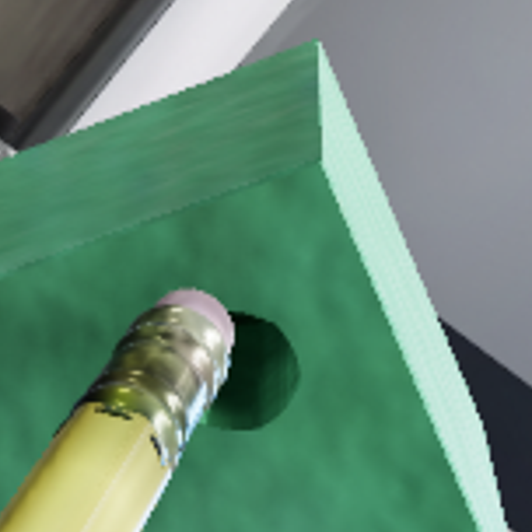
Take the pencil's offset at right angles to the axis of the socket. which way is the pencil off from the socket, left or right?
left
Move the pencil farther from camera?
Yes
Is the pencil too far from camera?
No
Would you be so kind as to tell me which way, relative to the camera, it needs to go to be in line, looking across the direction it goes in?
Away from the camera
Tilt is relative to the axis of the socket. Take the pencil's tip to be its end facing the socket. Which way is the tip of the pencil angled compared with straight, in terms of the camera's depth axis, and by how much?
Toward the camera, 6.1°
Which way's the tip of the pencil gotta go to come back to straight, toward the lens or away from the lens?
Away
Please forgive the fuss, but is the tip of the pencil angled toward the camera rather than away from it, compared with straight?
Yes
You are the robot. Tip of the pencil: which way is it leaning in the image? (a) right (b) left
a
